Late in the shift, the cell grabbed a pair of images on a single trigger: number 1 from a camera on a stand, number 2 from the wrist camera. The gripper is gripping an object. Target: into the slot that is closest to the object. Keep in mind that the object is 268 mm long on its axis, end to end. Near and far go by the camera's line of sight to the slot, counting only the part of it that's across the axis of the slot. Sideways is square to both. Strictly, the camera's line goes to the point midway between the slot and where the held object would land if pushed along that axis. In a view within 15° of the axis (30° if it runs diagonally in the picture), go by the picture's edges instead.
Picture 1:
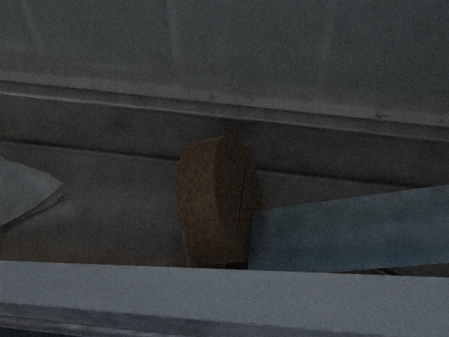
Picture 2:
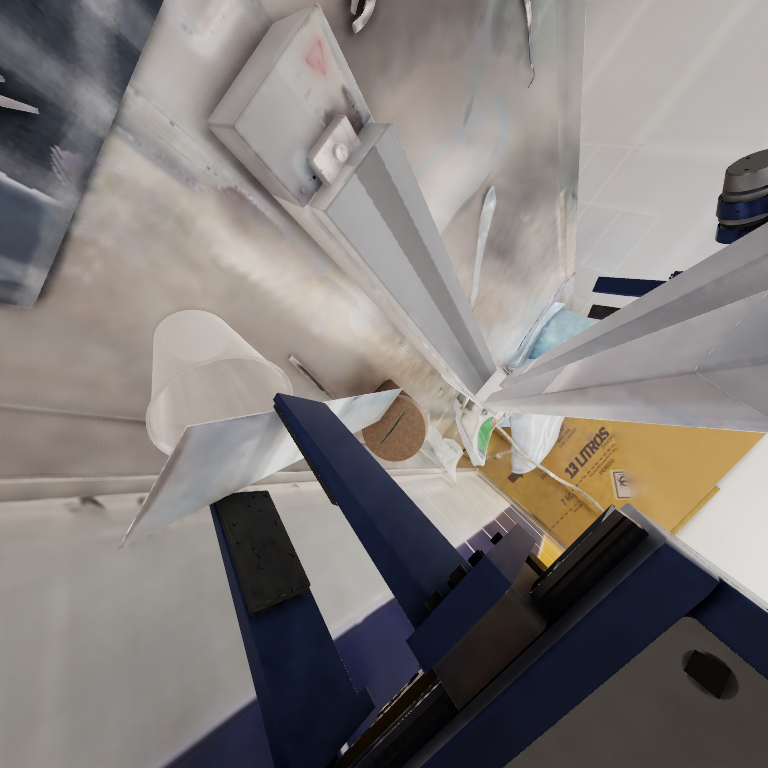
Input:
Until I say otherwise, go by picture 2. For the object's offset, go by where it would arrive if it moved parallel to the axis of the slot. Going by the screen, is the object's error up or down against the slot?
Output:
The error is up on the screen.
